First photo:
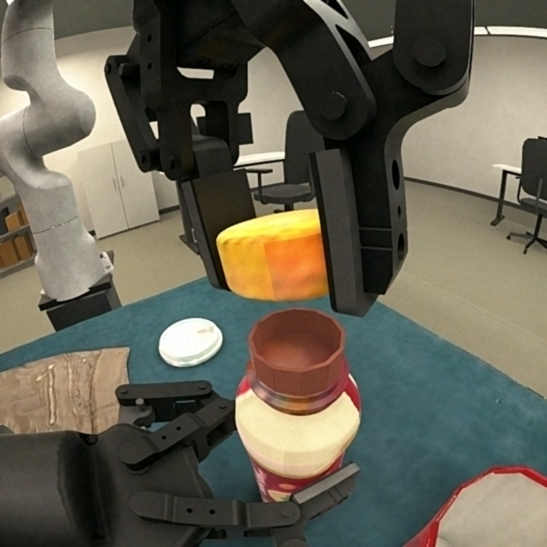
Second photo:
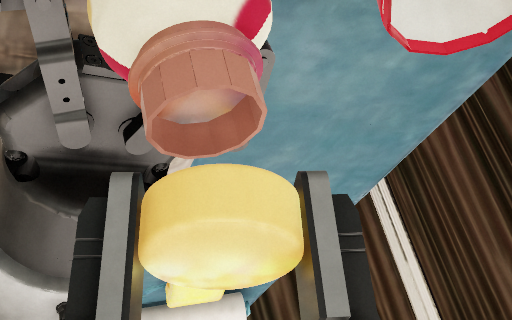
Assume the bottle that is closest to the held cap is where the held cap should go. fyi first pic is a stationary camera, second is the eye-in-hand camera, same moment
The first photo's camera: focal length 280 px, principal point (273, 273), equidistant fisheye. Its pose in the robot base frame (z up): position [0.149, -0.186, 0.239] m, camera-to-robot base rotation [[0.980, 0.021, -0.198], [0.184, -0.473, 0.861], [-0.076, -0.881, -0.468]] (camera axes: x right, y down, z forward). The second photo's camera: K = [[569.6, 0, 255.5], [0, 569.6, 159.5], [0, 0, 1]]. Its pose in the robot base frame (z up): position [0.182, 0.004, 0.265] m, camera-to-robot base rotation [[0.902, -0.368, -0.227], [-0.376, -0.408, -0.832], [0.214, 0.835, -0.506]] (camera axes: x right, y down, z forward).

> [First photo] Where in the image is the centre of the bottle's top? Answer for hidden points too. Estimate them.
(296, 335)
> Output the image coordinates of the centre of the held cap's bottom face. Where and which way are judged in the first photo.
(294, 274)
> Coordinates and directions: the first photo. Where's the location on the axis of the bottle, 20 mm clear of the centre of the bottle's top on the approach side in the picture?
(294, 284)
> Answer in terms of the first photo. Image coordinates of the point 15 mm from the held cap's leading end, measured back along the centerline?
(285, 225)
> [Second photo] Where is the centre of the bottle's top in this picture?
(207, 125)
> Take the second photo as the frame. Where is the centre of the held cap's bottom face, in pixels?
(222, 200)
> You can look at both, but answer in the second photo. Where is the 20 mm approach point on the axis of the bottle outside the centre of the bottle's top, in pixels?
(220, 189)
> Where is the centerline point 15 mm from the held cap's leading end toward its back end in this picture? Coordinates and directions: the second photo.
(223, 256)
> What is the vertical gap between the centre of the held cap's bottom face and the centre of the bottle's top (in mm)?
23 mm
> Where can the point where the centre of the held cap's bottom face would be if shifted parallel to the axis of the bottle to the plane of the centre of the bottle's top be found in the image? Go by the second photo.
(206, 125)
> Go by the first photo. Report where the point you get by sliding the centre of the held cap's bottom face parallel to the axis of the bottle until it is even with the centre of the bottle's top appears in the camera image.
(296, 334)
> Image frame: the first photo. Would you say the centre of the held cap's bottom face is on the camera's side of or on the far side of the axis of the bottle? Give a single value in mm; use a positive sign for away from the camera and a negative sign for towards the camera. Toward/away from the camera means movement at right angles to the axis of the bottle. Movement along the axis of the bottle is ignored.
0
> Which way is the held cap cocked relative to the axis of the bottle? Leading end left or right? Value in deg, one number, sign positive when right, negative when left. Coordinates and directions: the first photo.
7
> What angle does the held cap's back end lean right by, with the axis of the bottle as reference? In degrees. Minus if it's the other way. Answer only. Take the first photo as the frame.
-7
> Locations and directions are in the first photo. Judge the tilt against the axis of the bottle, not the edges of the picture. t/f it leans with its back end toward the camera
false
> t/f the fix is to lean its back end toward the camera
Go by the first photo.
true
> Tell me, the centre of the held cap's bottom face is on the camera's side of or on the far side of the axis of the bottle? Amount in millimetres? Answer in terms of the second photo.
0 mm
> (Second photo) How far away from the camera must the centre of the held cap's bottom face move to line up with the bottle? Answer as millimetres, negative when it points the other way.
0
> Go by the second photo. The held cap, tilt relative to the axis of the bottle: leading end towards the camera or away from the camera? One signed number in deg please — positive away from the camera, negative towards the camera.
2
